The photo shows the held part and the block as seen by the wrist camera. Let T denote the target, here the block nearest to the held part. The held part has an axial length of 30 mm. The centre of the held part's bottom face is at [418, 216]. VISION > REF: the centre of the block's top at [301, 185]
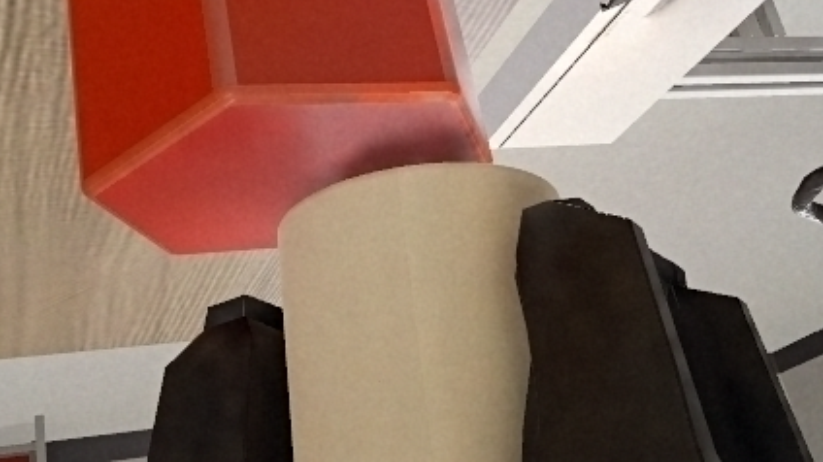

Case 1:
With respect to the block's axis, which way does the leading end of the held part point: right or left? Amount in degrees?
4° right
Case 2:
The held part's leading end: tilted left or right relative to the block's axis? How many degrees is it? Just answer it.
4° right
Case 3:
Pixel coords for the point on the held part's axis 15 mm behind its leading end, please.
[437, 364]
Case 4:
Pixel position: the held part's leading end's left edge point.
[278, 233]
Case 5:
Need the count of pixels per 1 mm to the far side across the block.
3.7
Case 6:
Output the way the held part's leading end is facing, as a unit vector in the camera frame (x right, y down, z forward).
[-0.11, -0.90, 0.43]
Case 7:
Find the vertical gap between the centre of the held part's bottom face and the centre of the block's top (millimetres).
5.6
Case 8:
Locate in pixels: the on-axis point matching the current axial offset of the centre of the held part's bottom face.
[310, 236]
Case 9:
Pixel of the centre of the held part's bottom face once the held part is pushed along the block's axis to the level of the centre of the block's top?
[407, 165]
